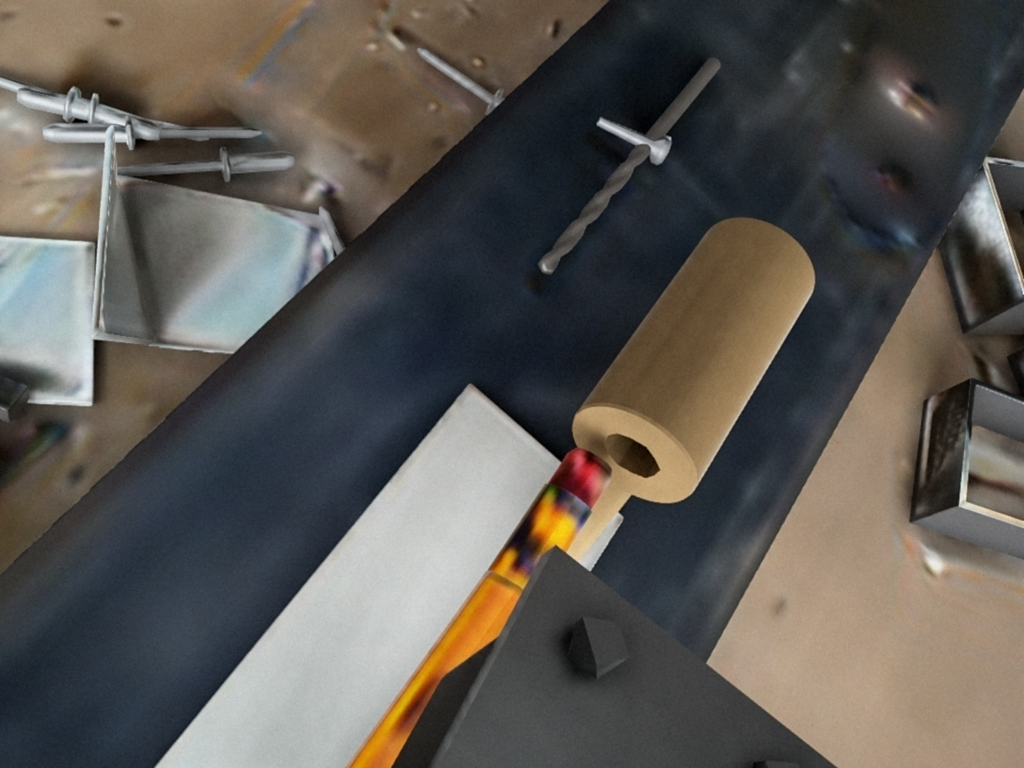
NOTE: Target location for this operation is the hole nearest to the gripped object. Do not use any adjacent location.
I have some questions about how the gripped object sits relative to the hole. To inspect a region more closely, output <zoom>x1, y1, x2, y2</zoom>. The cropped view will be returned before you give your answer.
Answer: <zoom>490, 390, 720, 620</zoom>
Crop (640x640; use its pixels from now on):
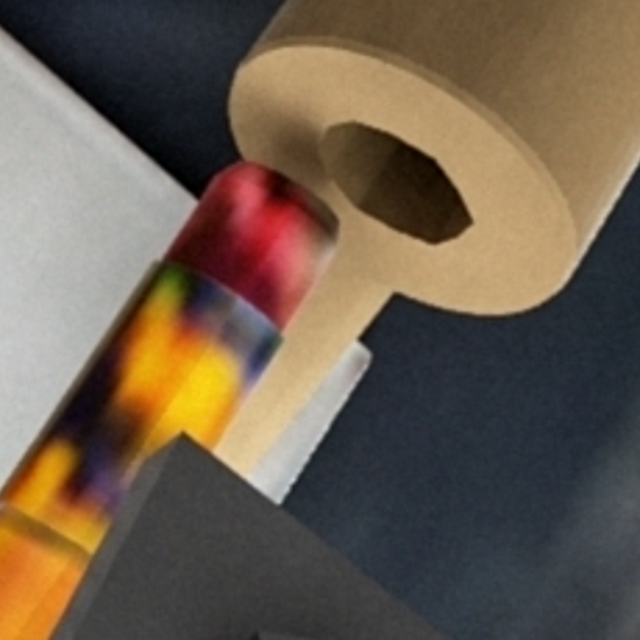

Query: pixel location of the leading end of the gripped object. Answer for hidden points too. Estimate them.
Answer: [292, 192]

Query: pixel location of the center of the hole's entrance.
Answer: [394, 183]

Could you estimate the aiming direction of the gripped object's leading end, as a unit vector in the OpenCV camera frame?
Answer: [0.57, -0.77, 0.30]

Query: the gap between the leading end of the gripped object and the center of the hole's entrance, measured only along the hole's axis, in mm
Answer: 3.1

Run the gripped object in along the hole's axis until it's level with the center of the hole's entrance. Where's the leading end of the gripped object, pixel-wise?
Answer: [320, 151]

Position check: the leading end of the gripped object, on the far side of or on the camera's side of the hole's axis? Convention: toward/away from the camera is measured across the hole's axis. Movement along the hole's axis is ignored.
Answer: Far side

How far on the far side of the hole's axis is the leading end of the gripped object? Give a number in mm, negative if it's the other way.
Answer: +1.5

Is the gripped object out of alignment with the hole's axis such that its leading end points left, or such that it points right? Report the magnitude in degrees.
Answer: 1° right

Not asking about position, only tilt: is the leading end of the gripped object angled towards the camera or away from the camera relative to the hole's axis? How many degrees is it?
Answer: 13° towards
